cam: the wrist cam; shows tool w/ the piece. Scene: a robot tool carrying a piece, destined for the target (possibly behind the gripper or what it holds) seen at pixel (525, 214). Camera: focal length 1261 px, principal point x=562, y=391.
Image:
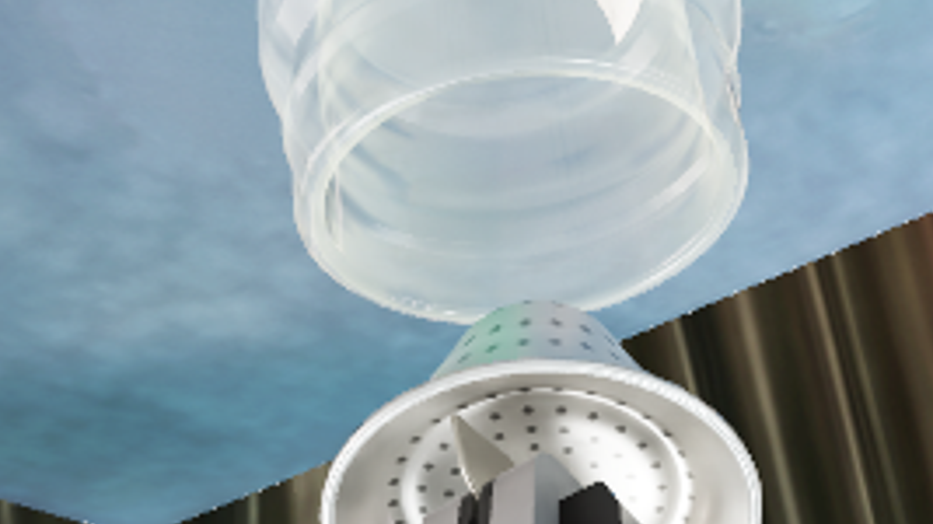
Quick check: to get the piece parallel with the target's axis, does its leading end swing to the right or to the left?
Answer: left
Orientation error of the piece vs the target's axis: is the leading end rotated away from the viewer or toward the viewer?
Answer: away
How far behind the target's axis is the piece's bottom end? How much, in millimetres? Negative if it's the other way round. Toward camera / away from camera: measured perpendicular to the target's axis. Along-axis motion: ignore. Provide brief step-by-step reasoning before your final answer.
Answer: Leading end at x=536, y=366, target at x=525, y=214
Gap along the axis ≈ 17.2 mm
Pushed straight in, it lands at x=521, y=248
Its miss has a component of 33.1 px away from the viewer
Scale that way ≈ 4.49 px/mm
Offset = 33.1 / 4.49 = 7.4 mm
=> 7.4
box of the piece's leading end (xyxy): [450, 296, 623, 429]
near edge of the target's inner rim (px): x=508, y=81
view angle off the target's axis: 55°
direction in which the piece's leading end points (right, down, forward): [-0.04, -0.66, 0.75]
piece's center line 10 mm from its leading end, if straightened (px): x=546, y=440
